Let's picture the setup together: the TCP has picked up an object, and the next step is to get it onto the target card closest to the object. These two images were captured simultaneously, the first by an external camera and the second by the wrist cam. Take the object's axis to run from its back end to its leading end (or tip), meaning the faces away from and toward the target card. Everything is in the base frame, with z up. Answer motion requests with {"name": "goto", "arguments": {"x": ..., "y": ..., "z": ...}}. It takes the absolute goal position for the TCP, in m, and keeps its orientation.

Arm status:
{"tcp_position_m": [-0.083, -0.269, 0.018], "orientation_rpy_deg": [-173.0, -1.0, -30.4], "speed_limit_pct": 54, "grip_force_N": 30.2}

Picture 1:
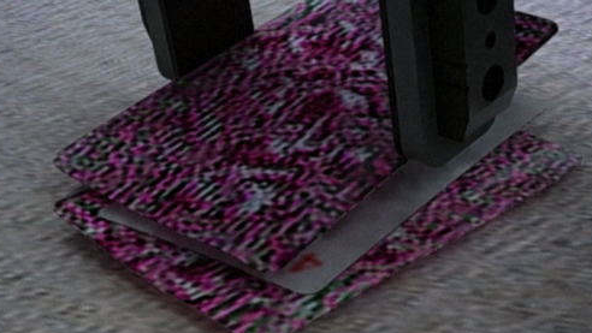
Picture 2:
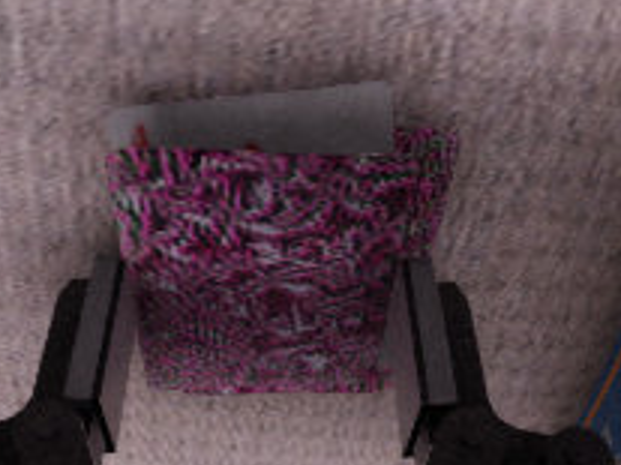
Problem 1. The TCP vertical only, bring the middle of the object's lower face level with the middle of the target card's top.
{"name": "goto", "arguments": {"x": -0.083, "y": -0.269, "z": 0.009}}
